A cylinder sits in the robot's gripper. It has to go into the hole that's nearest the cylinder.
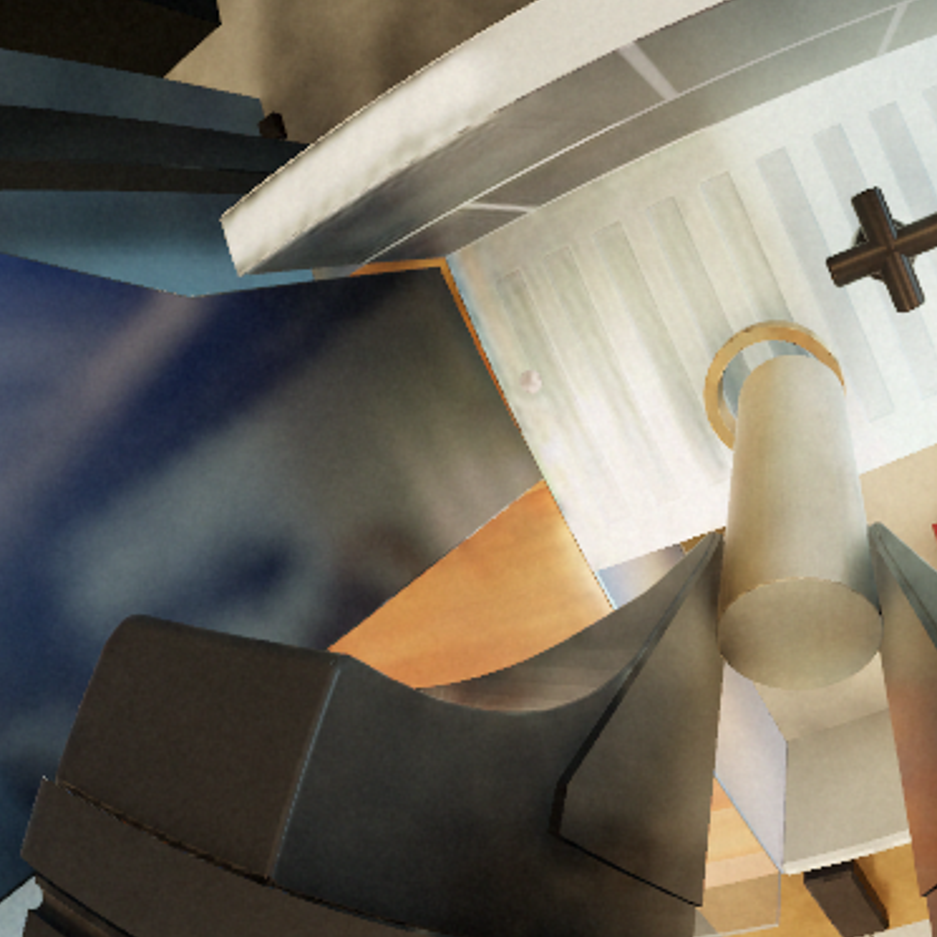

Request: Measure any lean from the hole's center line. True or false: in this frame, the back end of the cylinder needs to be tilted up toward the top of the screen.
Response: True
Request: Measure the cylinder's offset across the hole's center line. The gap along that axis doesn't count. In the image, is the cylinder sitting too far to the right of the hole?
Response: Yes
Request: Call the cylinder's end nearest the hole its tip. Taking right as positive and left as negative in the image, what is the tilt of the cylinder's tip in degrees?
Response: -2°
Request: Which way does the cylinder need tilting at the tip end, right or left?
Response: Right
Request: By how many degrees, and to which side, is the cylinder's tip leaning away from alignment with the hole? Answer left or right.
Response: 2 degrees, left
